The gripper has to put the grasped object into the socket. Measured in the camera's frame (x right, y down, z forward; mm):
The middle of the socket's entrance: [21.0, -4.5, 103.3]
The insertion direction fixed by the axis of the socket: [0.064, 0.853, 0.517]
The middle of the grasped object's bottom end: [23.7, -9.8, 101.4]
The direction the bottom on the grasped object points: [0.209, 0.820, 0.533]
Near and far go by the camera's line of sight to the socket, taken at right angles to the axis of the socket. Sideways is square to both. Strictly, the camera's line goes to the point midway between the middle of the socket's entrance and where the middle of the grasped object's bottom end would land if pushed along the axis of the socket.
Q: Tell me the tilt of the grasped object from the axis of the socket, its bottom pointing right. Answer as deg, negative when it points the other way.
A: 8

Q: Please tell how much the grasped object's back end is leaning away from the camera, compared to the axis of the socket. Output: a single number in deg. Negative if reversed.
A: -3

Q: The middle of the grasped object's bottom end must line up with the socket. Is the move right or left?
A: Left

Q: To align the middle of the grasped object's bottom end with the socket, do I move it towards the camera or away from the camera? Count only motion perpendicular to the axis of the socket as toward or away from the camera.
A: Towards
